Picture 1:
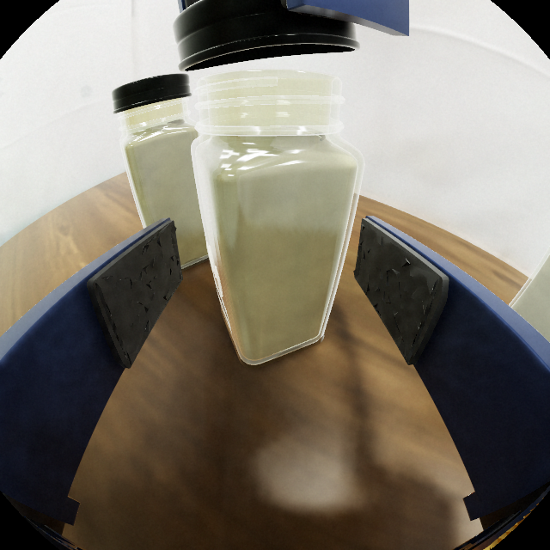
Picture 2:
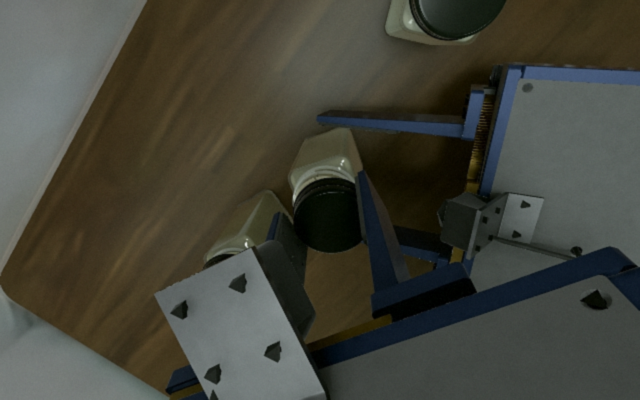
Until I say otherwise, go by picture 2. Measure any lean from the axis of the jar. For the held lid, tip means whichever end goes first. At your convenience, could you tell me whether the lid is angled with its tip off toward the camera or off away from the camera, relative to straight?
Toward
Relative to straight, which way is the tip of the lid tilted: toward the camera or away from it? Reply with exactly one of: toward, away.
toward
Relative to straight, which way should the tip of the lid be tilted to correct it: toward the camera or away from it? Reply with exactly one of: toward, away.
away
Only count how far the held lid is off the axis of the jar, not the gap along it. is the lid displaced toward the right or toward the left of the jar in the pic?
toward the right
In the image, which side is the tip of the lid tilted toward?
Left
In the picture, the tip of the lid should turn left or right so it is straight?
right
